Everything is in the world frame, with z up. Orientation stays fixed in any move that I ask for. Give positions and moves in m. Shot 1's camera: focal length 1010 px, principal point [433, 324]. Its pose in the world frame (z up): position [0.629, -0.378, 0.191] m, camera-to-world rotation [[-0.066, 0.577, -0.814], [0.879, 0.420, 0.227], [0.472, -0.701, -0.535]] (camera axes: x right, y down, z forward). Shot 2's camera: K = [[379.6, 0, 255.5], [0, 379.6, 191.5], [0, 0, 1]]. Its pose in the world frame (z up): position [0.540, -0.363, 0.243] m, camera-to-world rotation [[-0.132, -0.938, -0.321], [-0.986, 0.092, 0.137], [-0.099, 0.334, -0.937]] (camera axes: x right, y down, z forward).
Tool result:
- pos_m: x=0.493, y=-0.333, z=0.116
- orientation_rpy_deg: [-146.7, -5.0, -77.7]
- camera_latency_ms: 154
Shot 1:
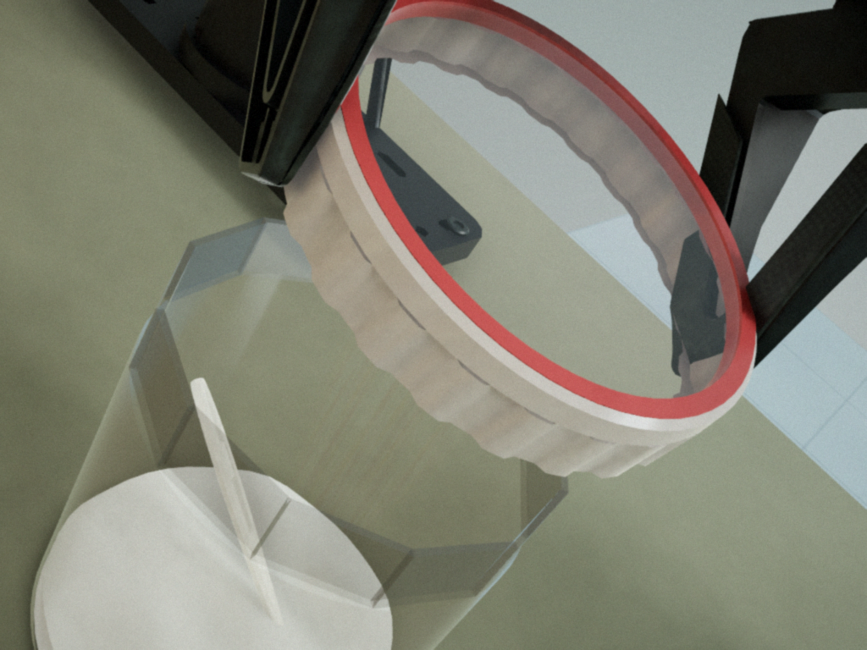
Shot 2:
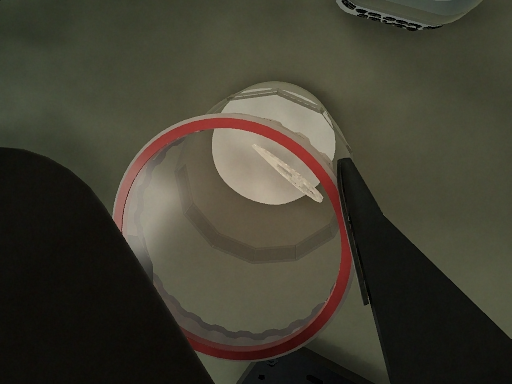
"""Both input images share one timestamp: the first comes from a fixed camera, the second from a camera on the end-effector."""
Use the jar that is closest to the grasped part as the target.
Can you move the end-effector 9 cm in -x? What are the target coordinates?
x=0.403, y=-0.333, z=0.116

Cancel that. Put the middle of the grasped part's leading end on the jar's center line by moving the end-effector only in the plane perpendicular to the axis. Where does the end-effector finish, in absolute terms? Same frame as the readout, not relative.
x=0.501, y=-0.342, z=0.116
